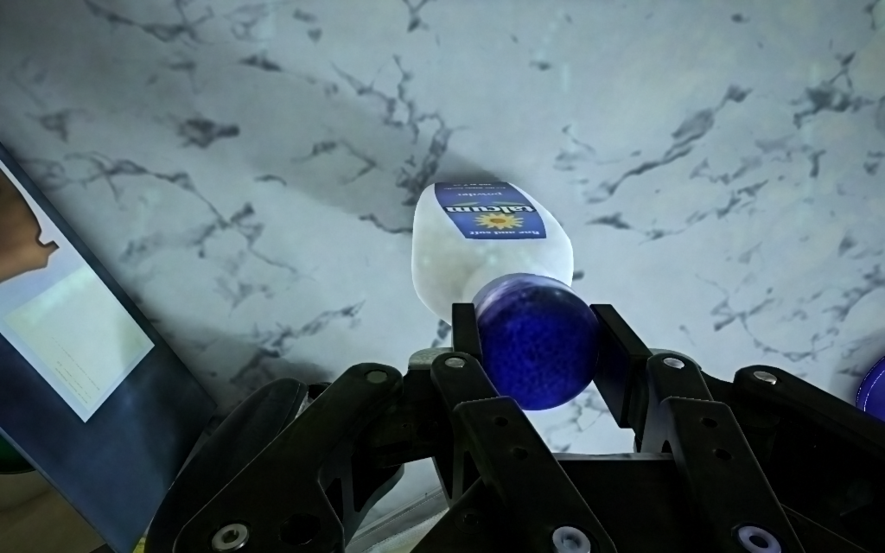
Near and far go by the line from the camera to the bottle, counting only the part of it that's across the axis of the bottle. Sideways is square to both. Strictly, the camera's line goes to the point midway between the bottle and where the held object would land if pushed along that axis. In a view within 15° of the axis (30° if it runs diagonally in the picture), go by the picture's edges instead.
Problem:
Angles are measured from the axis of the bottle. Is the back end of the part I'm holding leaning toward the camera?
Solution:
Yes.
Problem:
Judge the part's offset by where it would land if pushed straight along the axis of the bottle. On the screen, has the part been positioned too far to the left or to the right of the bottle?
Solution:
It has been positioned too far to the right.
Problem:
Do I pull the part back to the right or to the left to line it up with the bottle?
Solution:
left
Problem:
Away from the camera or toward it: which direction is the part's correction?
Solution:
Away from the camera.
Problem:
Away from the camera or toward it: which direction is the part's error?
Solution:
Toward the camera.
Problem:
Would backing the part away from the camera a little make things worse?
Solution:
No
